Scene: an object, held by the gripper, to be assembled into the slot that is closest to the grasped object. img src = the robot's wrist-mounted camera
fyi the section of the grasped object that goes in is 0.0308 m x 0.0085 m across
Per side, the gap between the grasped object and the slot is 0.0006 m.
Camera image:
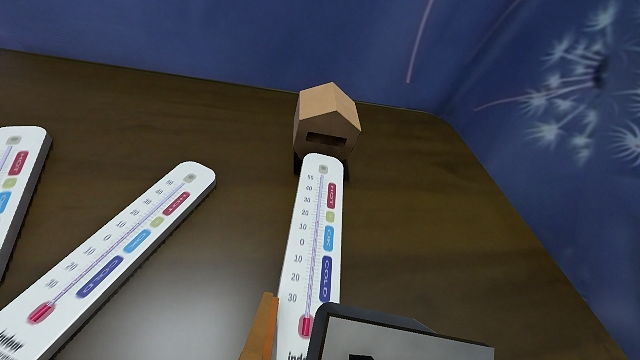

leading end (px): [323, 158]
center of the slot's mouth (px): [326, 139]
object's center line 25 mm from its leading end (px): [320, 182]
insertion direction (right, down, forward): [-0.04, -0.75, 0.66]
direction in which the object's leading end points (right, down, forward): [0.08, -0.73, 0.68]
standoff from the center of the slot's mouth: 1.31 cm
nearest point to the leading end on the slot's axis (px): [327, 150]
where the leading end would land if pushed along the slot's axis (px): [322, 147]
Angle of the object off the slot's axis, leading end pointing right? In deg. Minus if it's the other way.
7
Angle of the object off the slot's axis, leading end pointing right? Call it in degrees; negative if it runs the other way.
7
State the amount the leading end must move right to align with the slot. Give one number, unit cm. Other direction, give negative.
0.34
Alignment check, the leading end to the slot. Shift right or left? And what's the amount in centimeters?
0.34 cm right
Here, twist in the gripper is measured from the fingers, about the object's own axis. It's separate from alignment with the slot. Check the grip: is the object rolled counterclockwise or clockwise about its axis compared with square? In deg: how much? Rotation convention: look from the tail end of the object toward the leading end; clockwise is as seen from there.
1° counterclockwise
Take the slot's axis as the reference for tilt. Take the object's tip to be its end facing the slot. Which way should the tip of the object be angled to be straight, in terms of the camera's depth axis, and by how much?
Toward the camera, 2°
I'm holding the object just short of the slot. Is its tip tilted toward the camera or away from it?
Away from the camera.
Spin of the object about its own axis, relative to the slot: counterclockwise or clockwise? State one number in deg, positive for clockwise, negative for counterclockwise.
-1
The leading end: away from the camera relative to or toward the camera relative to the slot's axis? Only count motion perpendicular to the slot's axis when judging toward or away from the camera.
away
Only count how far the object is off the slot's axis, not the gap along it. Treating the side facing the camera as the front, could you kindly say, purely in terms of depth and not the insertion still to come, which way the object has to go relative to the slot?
Toward the front
